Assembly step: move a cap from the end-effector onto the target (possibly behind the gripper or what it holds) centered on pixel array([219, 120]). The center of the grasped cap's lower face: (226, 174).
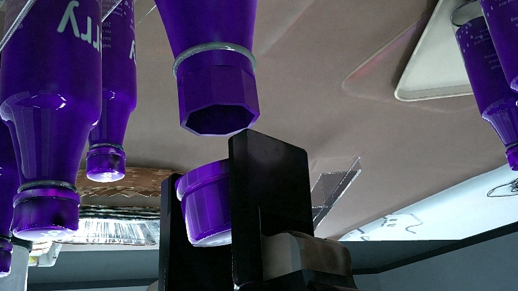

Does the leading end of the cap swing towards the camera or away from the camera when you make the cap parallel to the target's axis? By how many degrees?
away, 4 degrees
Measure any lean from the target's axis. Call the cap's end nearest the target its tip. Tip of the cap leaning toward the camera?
Yes
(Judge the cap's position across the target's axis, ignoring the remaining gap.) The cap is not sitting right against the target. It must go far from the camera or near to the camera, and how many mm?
Far from the camera, by 2.2 mm.
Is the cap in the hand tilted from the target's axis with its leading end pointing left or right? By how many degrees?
left, 8 degrees
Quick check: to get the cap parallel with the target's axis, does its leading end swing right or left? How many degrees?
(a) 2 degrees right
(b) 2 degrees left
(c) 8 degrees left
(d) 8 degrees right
d
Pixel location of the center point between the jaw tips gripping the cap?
(229, 165)
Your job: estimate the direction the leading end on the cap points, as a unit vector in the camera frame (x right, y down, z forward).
[-0.25, -0.92, 0.30]
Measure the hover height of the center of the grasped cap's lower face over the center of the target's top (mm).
18.1 mm
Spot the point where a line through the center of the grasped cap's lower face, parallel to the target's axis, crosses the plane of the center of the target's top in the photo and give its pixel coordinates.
(220, 117)
